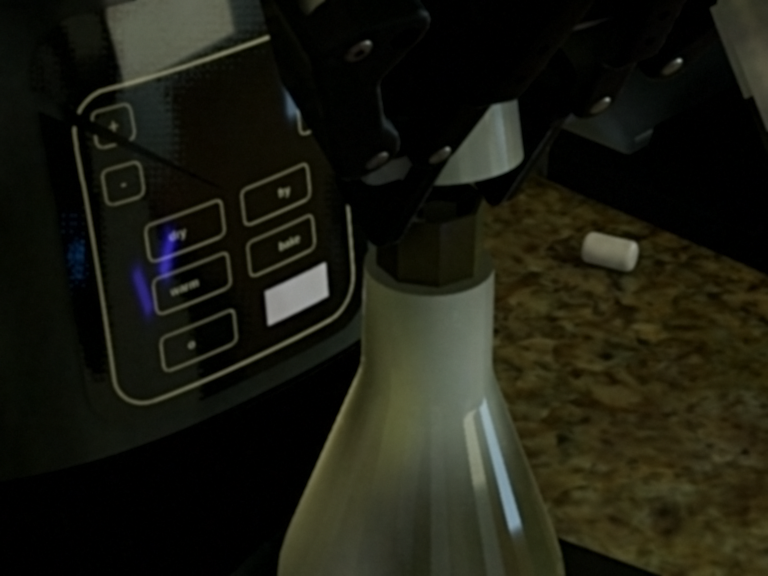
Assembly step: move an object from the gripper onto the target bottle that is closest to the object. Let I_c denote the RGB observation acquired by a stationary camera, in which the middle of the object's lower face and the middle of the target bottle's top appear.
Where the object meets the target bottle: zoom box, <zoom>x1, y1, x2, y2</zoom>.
<zoom>310, 0, 580, 270</zoom>
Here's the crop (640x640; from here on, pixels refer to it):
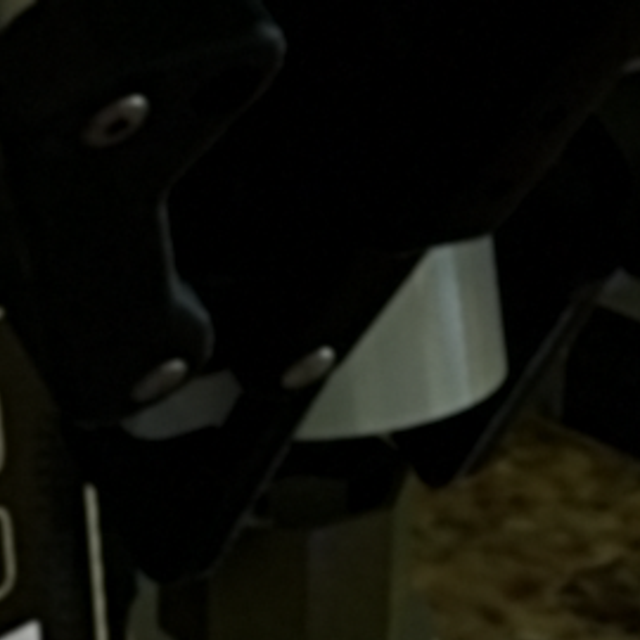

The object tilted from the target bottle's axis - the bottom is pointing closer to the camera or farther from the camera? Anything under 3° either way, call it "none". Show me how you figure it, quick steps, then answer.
If it were straight, the object would be seen about 63° from end-on
It's seen about 72° from end-on
Its top leans 72 - 63 = 9° farther from the camera, so its bottom points closer to the camera
Answer: closer

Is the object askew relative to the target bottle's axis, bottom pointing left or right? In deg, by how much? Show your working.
Bottom at (344, 383)
10 mm back along its center line: (334, 283)
If it were straight, that would be at (348, 288)
The difference has a component of 14.1 px left
At about 10.6 px/mm, that's 14.1 / 10.6 = 1.3 mm
Its top leans asin(1.3 / 10) = 7° that way, so its bottom points right
Answer: 7° right

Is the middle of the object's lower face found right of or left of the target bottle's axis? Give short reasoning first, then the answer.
Bottom at (344, 383), target bottle at (287, 470)
Gap along the axis ≈ 12.3 mm
Pushed straight on, it lands at (341, 496)
Its miss has a component of 54.8 px right
Scale that way ≈ 10.28 px/mm
Offset = 54.8 / 10.28 = 5.3 mm
Answer: right

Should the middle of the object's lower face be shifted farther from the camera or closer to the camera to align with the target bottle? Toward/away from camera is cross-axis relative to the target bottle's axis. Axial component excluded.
farther

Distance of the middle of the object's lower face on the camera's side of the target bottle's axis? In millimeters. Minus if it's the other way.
+5.0

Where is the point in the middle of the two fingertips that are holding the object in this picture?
(267, 458)

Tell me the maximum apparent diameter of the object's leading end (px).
321

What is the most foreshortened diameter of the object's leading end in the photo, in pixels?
101

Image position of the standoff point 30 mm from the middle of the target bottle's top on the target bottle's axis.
(294, 189)

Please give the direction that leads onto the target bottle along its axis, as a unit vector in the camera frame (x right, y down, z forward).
[-0.01, 0.86, 0.51]

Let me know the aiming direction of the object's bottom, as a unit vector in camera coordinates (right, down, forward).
[0.12, 0.92, 0.37]

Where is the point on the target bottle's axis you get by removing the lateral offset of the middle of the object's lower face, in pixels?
(289, 358)
